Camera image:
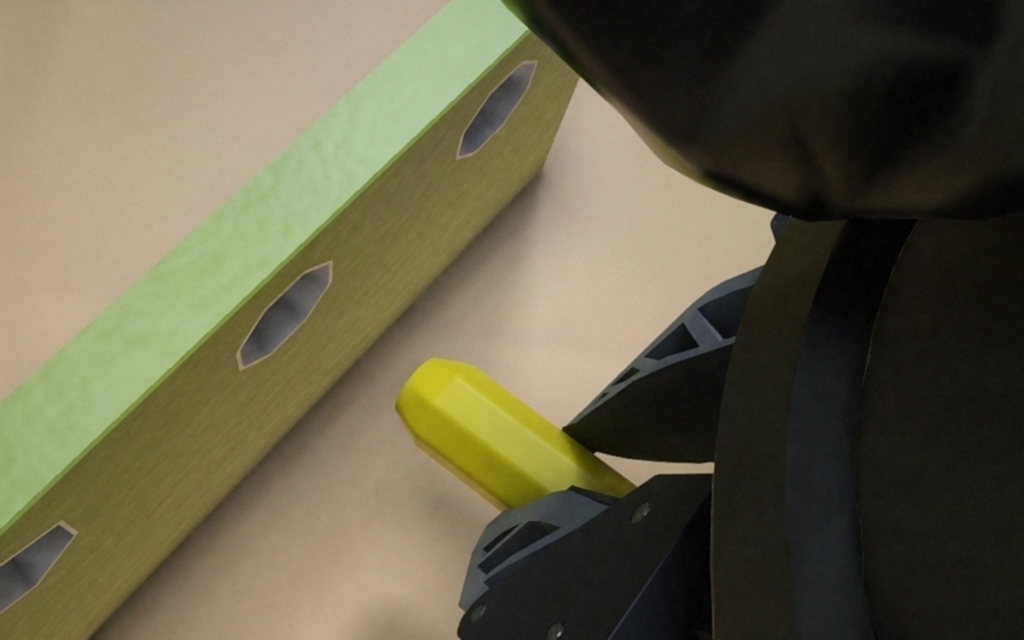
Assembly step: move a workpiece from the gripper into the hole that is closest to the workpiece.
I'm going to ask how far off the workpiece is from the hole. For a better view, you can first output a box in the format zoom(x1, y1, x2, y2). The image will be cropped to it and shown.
zoom(120, 110, 650, 640)
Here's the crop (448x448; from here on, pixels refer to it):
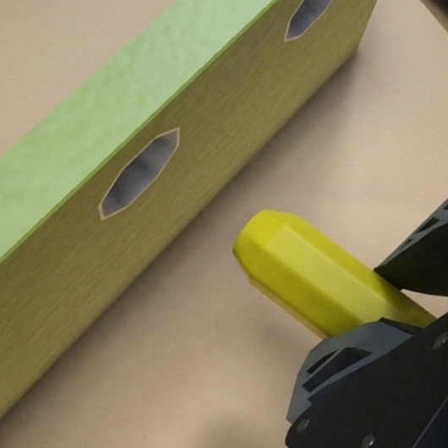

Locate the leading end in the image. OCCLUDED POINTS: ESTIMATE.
[249, 231]

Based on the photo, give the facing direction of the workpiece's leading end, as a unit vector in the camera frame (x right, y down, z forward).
[-0.79, -0.56, 0.25]

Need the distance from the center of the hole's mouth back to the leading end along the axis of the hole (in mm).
22.7

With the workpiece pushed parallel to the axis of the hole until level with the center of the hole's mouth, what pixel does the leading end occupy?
[173, 166]

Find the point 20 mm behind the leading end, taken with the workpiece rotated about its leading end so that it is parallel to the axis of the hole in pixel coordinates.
[318, 290]

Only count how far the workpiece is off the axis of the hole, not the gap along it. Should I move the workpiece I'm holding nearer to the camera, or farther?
I should move it nearer.

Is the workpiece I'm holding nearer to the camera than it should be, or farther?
It's farther than it should be.

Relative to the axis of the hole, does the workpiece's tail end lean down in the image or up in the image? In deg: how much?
3 degrees up

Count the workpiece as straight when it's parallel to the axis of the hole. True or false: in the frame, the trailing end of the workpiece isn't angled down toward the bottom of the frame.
True

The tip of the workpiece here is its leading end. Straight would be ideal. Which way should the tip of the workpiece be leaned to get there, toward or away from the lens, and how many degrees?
Toward the lens, 9°

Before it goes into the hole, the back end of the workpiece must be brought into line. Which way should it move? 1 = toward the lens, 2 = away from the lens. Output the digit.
2
